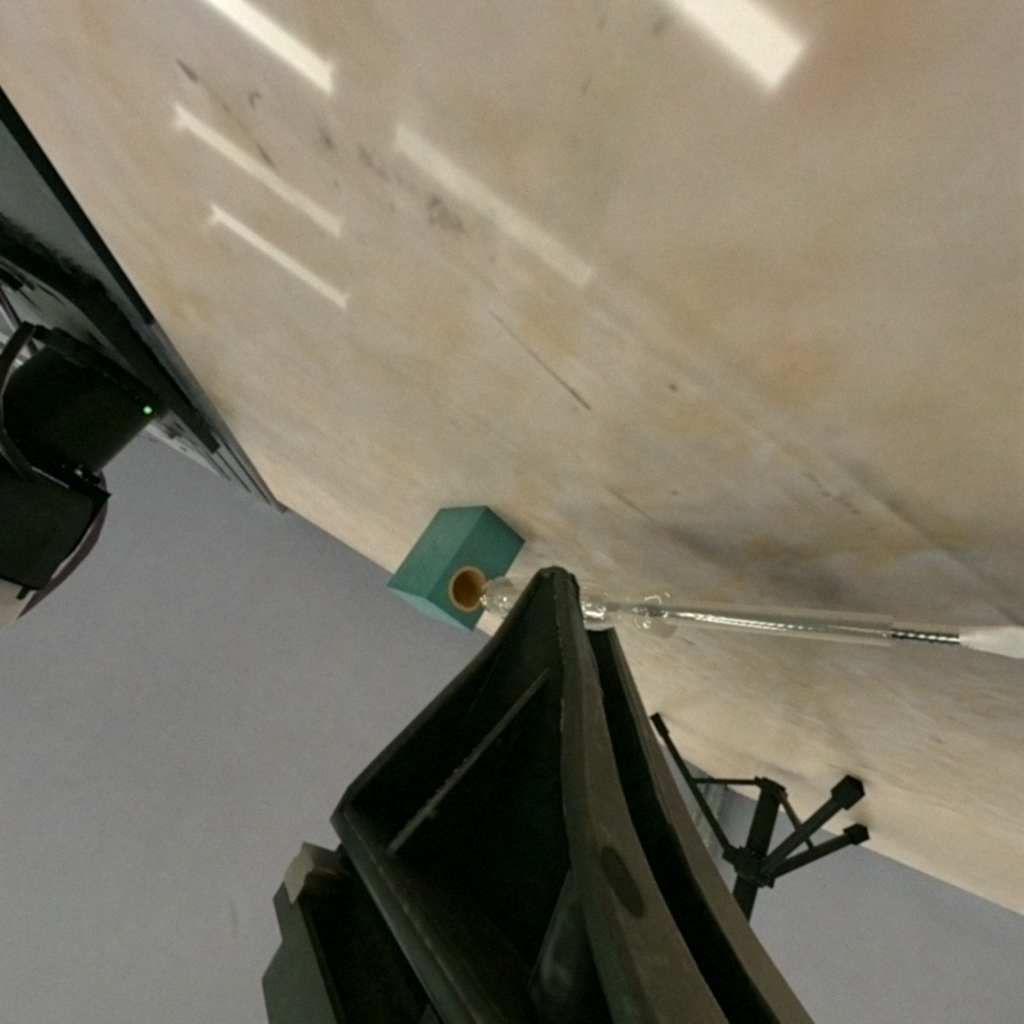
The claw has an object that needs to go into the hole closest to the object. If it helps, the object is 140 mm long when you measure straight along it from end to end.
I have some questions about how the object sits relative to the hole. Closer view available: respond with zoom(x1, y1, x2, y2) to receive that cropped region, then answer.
zoom(380, 510, 540, 670)
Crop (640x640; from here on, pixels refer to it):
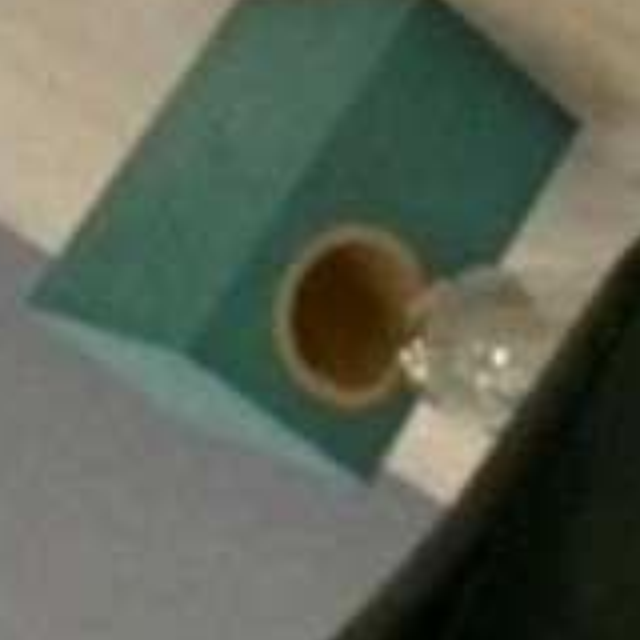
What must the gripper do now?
Tilt the object's back end 5° toward the bottom of the picture, pivoting on its leading end. Shift the object 6 mm further from the camera. Then slide it straight in.
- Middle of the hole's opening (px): (353, 316)
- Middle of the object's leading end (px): (449, 343)
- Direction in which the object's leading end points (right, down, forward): [-0.61, 0.10, 0.79]
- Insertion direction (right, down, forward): [-0.58, 0.02, 0.82]
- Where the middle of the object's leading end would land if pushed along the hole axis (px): (302, 309)
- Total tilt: 5°
